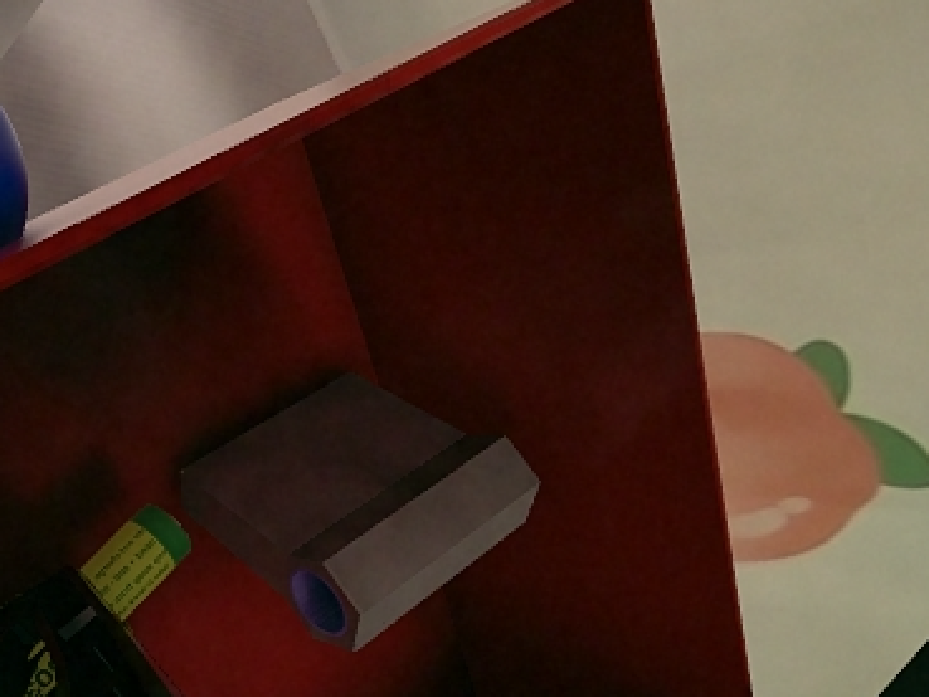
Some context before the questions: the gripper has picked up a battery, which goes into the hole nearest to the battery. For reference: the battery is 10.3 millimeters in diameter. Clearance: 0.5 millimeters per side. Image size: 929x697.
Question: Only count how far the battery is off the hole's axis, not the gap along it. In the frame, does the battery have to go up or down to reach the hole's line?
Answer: It has to go down in the frame.
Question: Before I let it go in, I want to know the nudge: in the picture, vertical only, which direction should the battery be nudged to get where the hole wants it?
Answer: Down
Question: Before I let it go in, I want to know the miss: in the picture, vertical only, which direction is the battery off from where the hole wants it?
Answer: Up
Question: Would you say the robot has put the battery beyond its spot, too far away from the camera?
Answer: Yes
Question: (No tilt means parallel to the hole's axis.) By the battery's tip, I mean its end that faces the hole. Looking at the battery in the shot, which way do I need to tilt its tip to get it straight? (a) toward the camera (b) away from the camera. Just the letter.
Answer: b
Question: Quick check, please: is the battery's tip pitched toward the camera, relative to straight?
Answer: Yes
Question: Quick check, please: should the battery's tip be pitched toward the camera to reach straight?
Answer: No
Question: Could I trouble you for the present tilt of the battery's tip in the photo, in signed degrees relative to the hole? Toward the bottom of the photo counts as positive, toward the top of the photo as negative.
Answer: -13°
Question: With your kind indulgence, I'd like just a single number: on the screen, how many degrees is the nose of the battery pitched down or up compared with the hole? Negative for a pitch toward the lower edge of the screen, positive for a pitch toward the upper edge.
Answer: +13°
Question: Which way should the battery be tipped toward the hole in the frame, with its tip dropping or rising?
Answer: dropping
